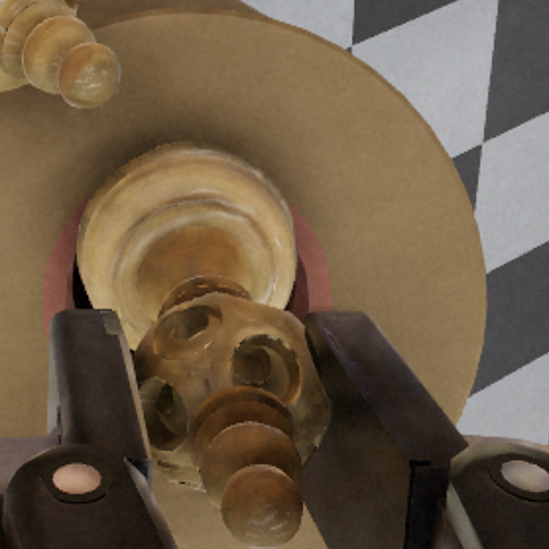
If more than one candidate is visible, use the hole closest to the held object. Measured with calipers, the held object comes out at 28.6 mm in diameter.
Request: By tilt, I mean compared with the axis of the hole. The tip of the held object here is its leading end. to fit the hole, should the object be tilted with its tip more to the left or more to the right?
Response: right
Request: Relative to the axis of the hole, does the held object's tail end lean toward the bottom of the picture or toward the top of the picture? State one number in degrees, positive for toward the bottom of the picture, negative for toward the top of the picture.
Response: 14
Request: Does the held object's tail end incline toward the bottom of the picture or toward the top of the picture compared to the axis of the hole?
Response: down
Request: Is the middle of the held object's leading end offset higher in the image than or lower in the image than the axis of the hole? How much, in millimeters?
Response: higher, 8.9 mm
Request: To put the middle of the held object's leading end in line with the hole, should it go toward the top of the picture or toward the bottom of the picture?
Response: down
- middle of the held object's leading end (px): (185, 243)
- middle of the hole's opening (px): (187, 303)
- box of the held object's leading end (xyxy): [76, 140, 291, 341]
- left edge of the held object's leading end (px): (75, 246)
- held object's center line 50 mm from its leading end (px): (241, 424)
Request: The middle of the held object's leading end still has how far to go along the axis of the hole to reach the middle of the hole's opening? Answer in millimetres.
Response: Can't tell exactly from nearly end-on: probably 0 to 15 mm. A side view would help.
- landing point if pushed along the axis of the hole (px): (184, 238)
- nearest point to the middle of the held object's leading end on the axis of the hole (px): (188, 310)
